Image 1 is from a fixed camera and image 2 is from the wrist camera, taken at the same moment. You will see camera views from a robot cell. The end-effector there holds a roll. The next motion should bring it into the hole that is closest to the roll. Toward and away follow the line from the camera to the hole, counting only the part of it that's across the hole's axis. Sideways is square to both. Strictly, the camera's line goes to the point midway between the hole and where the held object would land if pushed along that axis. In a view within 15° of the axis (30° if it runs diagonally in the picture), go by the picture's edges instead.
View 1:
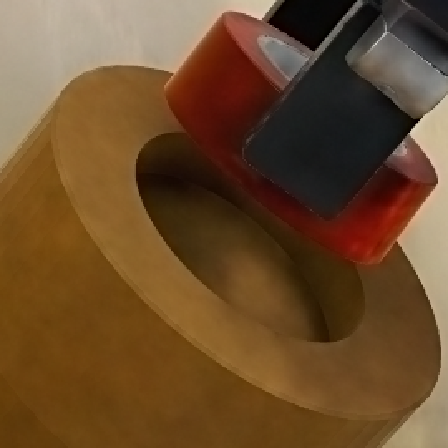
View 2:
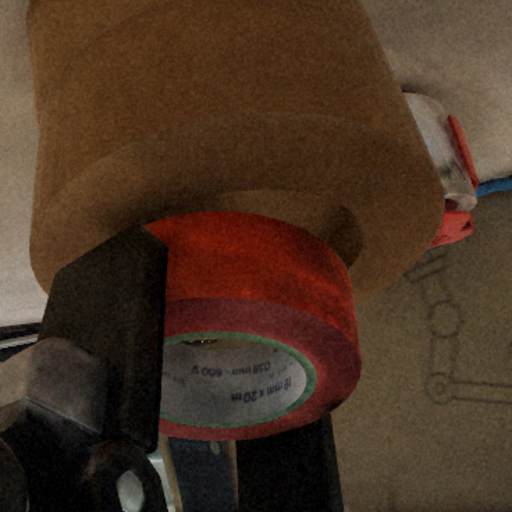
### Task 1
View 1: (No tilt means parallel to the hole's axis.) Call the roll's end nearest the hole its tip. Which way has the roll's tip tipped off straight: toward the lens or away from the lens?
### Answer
Toward the lens, by 15°.
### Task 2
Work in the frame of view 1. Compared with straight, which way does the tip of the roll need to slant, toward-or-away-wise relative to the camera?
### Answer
Away from the camera
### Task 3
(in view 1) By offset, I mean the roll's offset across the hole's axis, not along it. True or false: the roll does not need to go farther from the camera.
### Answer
True
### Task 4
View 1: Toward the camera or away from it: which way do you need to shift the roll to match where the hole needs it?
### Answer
Toward
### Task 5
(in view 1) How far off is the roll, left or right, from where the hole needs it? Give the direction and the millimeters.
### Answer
4.8 mm left
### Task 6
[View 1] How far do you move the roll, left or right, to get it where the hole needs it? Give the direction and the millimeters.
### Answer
4.8 mm right
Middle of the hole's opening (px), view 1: [252, 234]
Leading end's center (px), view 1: [271, 173]
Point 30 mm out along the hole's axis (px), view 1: [345, 126]
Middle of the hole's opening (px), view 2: [243, 263]
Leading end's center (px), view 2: [221, 304]
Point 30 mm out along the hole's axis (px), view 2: [264, 397]
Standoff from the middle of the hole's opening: 1.02 cm
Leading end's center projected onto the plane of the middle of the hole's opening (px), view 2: [215, 260]
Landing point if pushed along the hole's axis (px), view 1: [240, 209]
